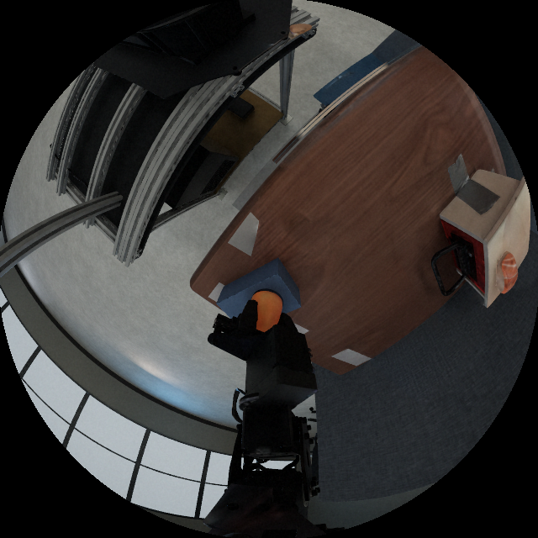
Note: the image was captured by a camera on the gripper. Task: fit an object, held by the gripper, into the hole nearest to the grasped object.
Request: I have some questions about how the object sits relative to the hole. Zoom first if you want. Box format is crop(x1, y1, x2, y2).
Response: crop(220, 250, 320, 350)
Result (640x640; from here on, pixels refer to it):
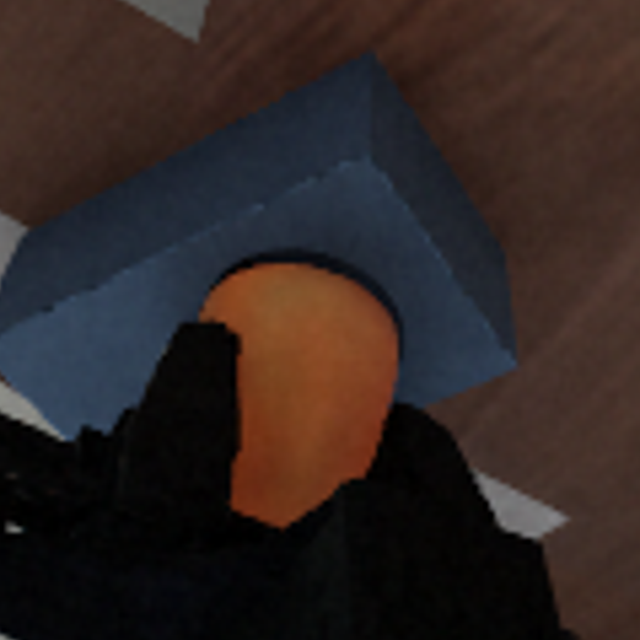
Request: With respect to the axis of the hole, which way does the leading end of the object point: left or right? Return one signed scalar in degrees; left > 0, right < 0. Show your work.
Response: Leading end at (297, 332)
30 mm back along its center line: (280, 469)
If it were straight, that would be at (284, 452)
The difference has a component of 2.5 px left
At about 6.25 px/mm, that's 2.5 / 6.25 = 0.4 mm
Its rear end leans asin(0.4 / 30) = 1° that way, so its leading end points right
So: -1
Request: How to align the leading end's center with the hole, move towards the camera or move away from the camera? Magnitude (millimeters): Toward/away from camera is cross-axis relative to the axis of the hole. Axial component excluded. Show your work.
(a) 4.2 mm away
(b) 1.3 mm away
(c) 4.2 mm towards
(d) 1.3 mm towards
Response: Leading end at (297, 332), hole at (300, 333)
Gap along the axis ≈ 4.7 mm
Pushed straight in, it lands at (299, 315)
Its miss has a component of 17.7 px towards the camera
Scale that way ≈ 4.18 px/mm
Offset = 17.7 / 4.18 = 4.2 mm
So: a
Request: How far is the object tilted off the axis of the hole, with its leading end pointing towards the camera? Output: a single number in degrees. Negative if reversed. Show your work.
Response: If it were straight, the object would be seen about 40° from end-on
It's seen about 49° from end-on
Its rear end leans 49 - 40 = 9° away from the camera, so its leading end points towards the camera
So: 9
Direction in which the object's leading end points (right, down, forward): [0.08, -0.62, 0.78]
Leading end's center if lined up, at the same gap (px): (299, 350)
